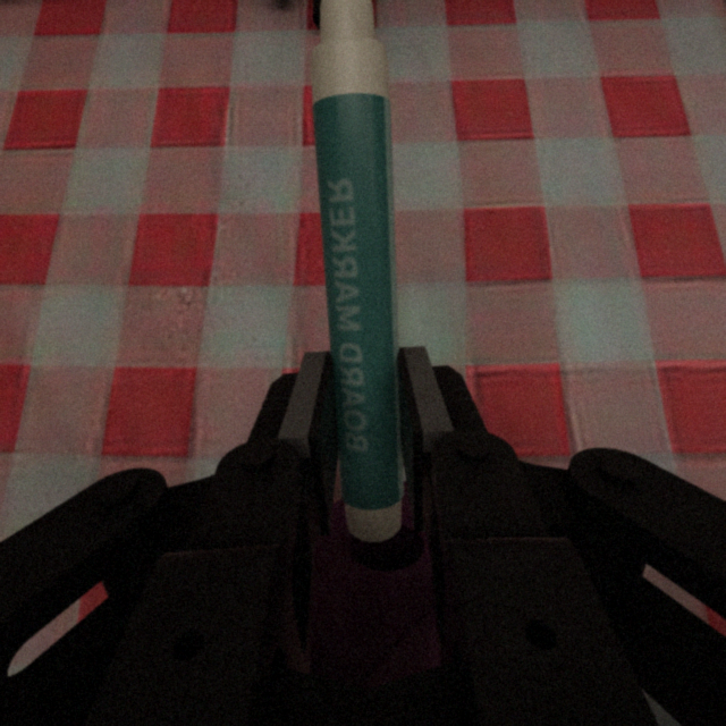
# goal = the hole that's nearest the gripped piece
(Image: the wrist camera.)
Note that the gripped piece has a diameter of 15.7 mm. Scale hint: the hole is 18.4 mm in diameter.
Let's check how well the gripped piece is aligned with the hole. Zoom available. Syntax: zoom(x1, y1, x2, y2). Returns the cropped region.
zoom(200, 270, 550, 620)
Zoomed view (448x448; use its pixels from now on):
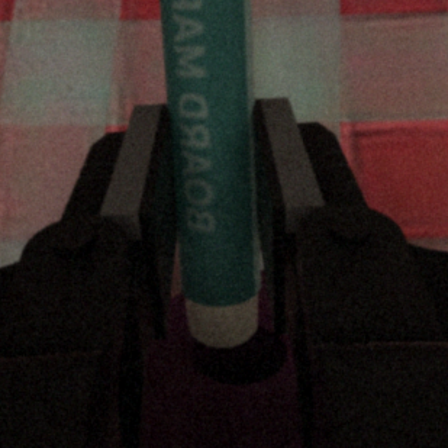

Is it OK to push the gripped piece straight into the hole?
Not yet. Move the gripped piece 2.9 mm to the right and 4.8 mm toward the viewer. Then push it straight in.

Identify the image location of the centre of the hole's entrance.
[239, 351]

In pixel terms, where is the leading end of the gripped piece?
[223, 328]

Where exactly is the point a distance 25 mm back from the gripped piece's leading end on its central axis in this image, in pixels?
[217, 212]

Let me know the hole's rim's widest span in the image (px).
96

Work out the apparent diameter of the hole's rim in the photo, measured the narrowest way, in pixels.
60

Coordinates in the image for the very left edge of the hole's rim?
[191, 353]

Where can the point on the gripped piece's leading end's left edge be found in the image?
[188, 330]

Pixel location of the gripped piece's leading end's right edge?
[258, 327]

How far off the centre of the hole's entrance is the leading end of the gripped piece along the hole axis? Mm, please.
2.0 mm

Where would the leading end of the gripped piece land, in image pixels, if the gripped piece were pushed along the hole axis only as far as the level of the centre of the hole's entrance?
[223, 337]

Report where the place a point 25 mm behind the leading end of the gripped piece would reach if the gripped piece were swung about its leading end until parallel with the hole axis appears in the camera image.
[217, 211]
